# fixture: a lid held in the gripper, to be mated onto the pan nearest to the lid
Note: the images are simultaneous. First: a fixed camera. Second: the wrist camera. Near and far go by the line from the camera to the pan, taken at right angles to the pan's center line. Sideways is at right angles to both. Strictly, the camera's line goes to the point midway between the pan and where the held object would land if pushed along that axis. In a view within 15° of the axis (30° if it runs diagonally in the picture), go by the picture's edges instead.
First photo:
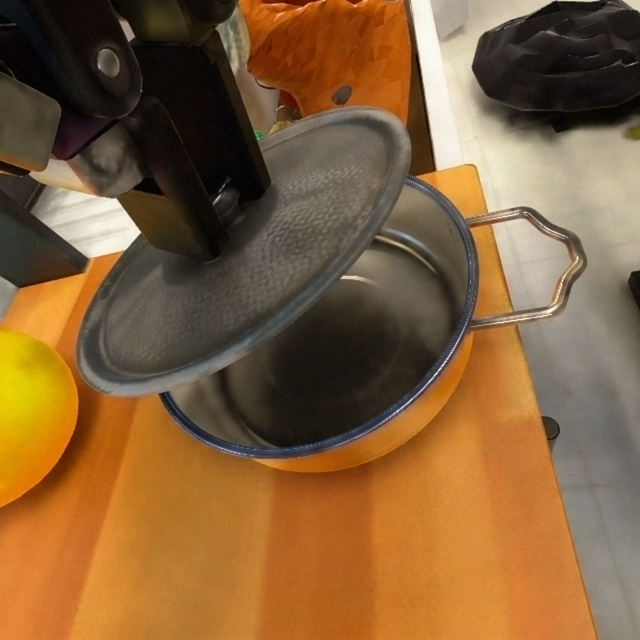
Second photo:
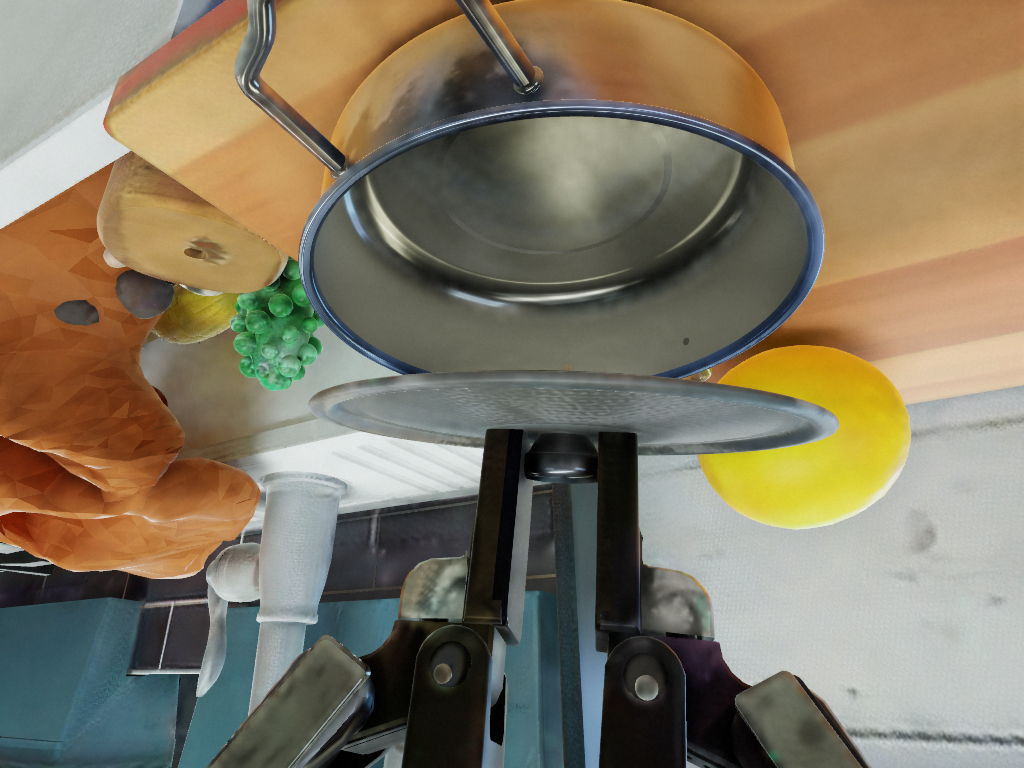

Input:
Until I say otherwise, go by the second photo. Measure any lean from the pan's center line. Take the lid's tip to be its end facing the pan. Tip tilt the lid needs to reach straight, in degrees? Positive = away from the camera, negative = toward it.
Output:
+13°
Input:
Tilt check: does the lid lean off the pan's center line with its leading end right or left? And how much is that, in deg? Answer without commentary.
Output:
Right, 4 degrees
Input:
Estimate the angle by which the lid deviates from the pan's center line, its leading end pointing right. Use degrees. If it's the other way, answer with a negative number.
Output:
4
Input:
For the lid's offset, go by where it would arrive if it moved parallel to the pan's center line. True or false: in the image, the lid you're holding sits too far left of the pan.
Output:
False
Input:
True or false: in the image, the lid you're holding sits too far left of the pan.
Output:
False
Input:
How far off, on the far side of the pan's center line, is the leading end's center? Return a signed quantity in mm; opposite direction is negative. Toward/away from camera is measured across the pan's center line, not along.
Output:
10.4
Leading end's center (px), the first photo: (231, 233)
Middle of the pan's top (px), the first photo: (295, 283)
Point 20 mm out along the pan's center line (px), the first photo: (264, 236)
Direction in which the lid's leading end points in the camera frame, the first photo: [0.49, 0.61, 0.62]
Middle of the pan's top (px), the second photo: (555, 304)
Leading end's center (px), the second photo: (564, 418)
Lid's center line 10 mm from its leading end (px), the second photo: (563, 467)
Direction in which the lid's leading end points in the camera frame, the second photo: [0.05, -0.98, 0.19]
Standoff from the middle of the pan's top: 20.5 mm
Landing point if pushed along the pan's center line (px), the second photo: (561, 329)
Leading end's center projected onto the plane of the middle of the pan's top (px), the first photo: (266, 279)
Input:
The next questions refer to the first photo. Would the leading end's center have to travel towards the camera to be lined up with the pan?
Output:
Yes
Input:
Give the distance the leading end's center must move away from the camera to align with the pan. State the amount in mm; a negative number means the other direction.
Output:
-8.1
